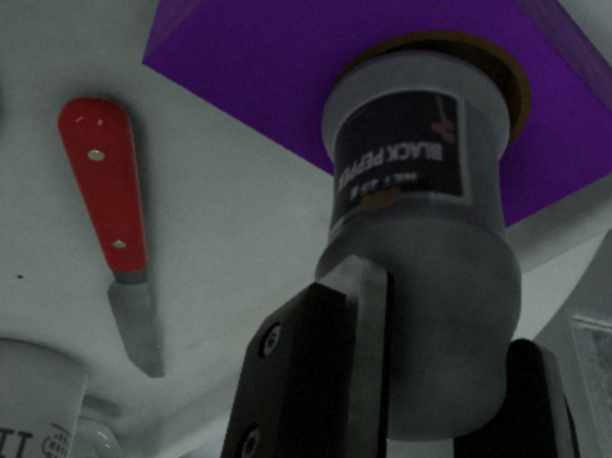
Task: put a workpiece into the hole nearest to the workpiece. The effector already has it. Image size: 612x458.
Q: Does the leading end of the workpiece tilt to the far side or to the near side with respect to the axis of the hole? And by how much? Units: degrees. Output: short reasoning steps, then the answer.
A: If it were straight, the workpiece would be seen about 46° from end-on
It's seen about 40° from end-on
Its tail end leans 46 - 40 = 6° to the near side, so its leading end points to the far side
=> far side, 6°

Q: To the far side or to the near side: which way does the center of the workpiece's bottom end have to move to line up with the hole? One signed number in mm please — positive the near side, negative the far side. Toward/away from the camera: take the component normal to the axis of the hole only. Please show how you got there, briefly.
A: Leading end at x=416, y=127, hole at x=429, y=114
Gap along the axis ≈ 4.3 mm
Pushed straight in, it lands at x=414, y=114
Its miss has a component of 2.6 px to the near side
Scale that way ≈ 2.95 px/mm
Offset = 2.6 / 2.95 = 0.9 mm
=> -0.9

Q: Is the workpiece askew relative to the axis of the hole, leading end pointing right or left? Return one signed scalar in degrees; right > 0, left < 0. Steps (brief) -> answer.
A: Leading end at x=416, y=127
50 mm back along its center line: x=418, y=305
If it were straight, that would be at x=437, y=316
The difference has a component of 17.0 px left
At about 5.37 px/mm, that's 17.0 / 5.37 = 3.2 mm
Its tail end leans asin(3.2 / 50) = 4° that way, so its leading end points right
=> +4

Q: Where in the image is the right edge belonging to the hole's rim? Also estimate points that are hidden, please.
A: x=521, y=103

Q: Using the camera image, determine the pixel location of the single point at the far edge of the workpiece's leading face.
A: x=424, y=190

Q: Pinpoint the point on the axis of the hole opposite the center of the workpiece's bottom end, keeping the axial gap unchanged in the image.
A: x=431, y=127
